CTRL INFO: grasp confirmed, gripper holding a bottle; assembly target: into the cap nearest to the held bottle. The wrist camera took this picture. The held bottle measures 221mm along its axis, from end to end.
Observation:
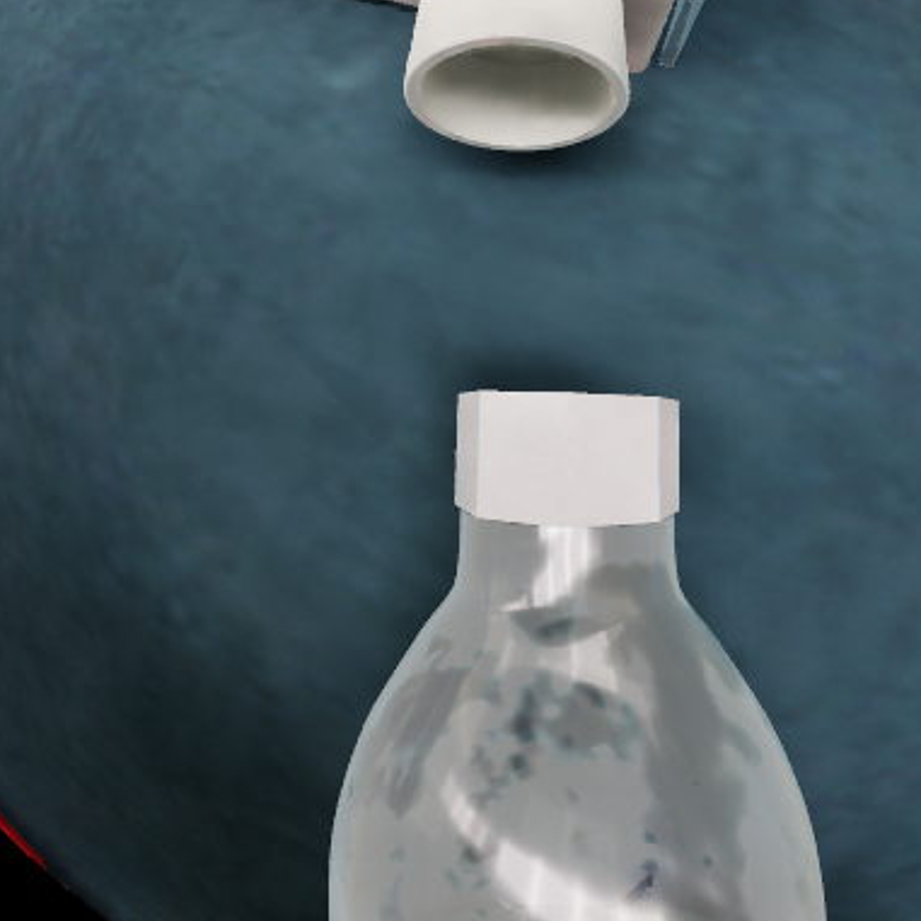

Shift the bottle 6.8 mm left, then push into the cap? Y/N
No. Swing the bottle's tail end 3° right, pivoting on its leading end. Then make that move, and push it straight in.
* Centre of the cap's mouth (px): (516,102)
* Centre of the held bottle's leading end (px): (568,398)
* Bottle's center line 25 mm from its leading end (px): (567,598)
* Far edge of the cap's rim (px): (518,146)
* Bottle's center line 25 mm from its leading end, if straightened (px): (579,598)
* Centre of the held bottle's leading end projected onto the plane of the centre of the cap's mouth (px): (563,102)
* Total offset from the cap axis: 6.8 mm
